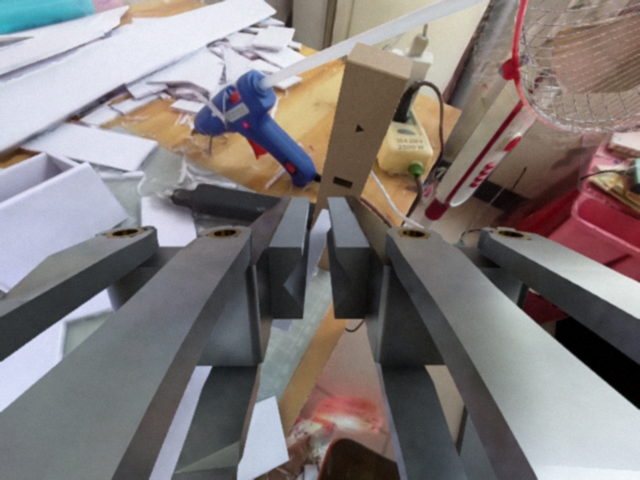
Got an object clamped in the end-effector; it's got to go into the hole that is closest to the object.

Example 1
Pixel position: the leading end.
(330, 212)
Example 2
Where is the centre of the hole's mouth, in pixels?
(342, 182)
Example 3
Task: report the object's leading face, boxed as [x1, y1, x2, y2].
[322, 208, 338, 216]
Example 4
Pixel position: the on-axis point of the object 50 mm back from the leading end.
(293, 291)
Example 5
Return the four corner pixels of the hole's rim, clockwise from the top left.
(334, 176), (352, 182), (350, 189), (332, 182)
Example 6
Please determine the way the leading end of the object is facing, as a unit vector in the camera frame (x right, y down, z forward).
[0.30, -0.68, 0.66]
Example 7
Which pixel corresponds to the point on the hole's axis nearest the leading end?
(333, 207)
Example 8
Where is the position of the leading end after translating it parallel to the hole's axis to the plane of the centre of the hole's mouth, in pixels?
(339, 187)
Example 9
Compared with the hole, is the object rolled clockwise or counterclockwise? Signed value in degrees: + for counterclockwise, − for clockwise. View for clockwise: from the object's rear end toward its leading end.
9
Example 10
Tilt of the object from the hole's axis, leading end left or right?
right
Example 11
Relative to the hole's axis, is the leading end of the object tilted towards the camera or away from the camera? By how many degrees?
away, 7 degrees
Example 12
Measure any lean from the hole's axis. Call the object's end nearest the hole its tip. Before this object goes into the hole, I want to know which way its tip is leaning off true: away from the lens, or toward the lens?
Away from the lens
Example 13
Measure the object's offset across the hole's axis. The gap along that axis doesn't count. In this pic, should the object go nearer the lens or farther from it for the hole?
Nearer
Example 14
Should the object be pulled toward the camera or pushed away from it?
pulled
